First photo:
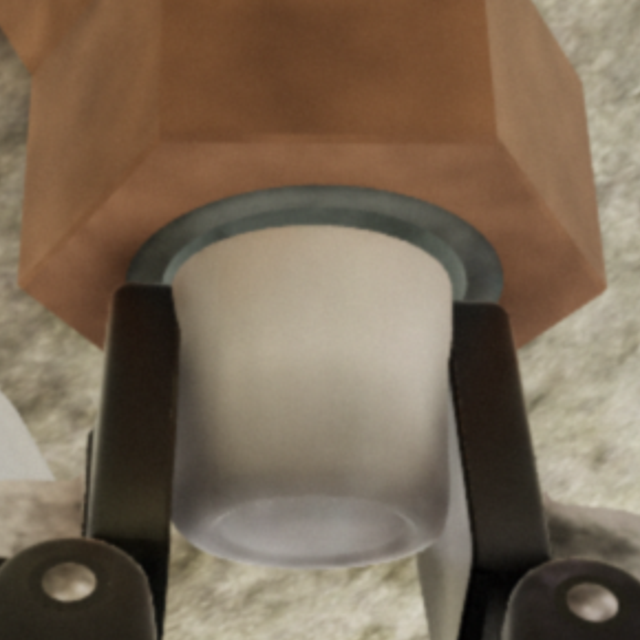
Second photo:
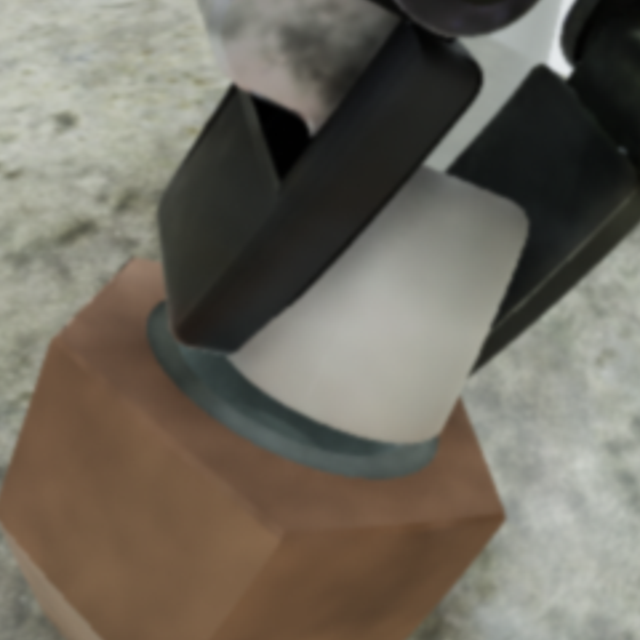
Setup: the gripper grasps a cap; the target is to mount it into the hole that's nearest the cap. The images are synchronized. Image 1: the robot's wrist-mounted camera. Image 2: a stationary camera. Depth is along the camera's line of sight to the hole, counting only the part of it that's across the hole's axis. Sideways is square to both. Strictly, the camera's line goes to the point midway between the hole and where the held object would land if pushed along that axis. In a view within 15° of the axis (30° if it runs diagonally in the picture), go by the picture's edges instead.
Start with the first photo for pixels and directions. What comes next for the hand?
Swing the cap's rear end 5° toward the viewer, pivoting on its leading end. Move the cap 0.49 cm away from the viewer. Then guide it straight in.
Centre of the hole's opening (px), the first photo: (313, 291)
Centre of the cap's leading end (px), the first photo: (310, 290)
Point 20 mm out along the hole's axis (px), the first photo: (318, 477)
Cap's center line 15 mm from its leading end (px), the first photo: (311, 437)
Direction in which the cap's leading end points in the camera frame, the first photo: [0.00, -0.91, 0.41]
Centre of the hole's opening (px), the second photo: (298, 372)
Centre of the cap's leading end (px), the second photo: (332, 377)
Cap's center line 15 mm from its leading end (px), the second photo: (388, 249)
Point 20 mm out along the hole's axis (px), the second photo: (373, 214)
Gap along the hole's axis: 0.28 cm
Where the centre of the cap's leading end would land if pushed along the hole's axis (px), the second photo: (321, 398)
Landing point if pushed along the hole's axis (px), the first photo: (310, 265)
